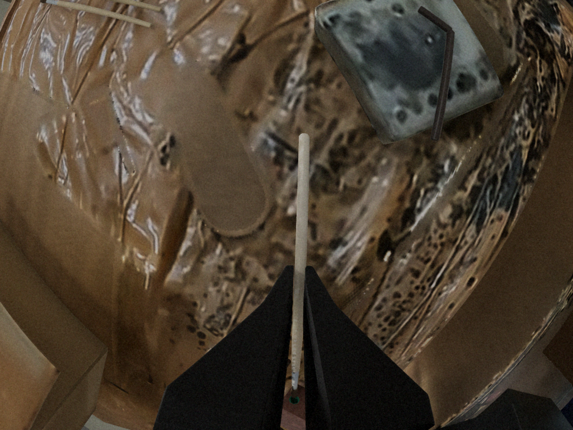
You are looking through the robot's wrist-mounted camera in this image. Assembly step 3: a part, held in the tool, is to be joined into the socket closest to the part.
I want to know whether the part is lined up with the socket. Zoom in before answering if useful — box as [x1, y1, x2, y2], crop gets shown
[240, 330, 340, 430]
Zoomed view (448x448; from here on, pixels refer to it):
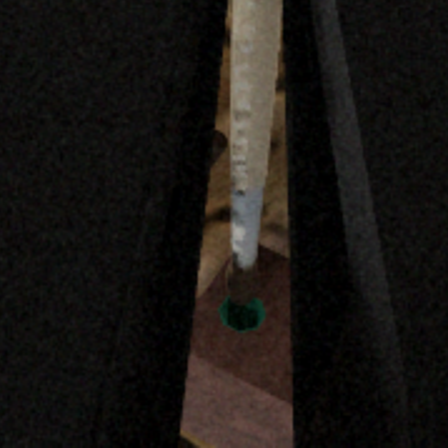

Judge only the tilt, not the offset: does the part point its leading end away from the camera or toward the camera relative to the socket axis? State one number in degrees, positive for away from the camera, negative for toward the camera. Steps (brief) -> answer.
If it were straight, the part would be seen about 25° from end-on
It's seen about 23° from end-on
Its tail end leans 25 - 23 = 2° toward the camera, so its leading end points away from the camera
Answer: 2

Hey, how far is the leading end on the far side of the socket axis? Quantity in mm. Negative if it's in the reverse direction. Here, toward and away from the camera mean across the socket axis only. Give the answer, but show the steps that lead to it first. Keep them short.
Leading end at [241, 295], socket at [242, 312]
Gap along the axis ≈ 1.5 mm
Pushed straight in, it lands at [241, 298]
Its miss has a component of 14.2 px away from the camera
Scale that way ≈ 5.01 px/mm
Offset = 14.2 / 5.01 = 2.8 mm
Answer: 2.8

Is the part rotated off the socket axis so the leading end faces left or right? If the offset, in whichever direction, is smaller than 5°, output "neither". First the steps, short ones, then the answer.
Leading end at [241, 295]
50 mm back along its center line: [249, 160]
If it were straight, that would be at [255, 151]
The difference has a component of 5.6 px left
At about 7.31 px/mm, that's 5.6 / 7.31 = 0.8 mm
Its tail end leans asin(0.8 / 50) = 1° that way, so its leading end points right
Answer: neither
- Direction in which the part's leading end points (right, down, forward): [0.00, 0.88, 0.47]
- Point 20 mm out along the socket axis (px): [247, 264]
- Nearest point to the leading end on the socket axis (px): [242, 309]
